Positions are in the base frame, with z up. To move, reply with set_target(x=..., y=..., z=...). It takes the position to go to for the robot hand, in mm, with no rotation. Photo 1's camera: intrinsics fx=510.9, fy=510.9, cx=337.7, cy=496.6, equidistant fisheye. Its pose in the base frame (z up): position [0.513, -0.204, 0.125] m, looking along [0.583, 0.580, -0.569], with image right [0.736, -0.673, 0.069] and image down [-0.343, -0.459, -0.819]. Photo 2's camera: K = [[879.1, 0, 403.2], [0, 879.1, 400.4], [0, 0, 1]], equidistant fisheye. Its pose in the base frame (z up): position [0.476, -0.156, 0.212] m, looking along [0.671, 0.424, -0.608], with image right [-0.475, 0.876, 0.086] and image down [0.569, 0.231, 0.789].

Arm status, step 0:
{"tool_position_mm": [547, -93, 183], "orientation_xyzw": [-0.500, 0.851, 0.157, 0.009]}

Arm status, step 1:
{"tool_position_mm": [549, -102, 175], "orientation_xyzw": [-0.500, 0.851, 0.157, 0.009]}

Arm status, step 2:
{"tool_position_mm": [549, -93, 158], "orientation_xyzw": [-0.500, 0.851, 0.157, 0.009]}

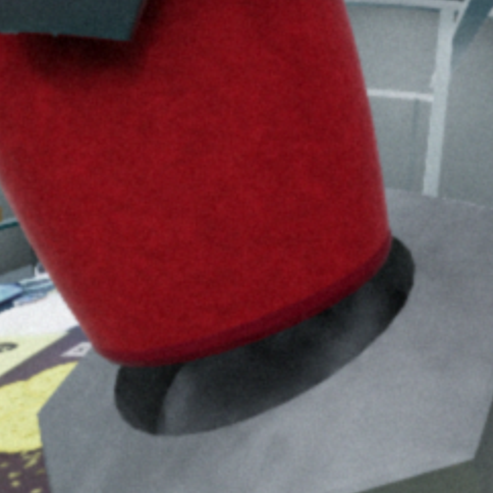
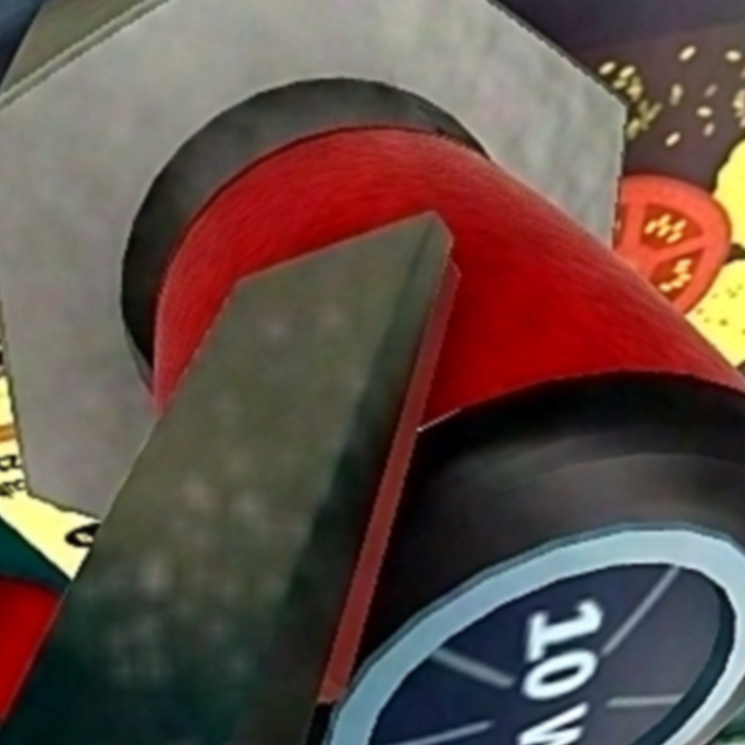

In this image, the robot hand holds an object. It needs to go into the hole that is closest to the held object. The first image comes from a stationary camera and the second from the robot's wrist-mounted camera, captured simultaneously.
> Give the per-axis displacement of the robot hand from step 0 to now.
[2, 0, -25]
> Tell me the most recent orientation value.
[-0.500, 0.851, 0.157, 0.009]
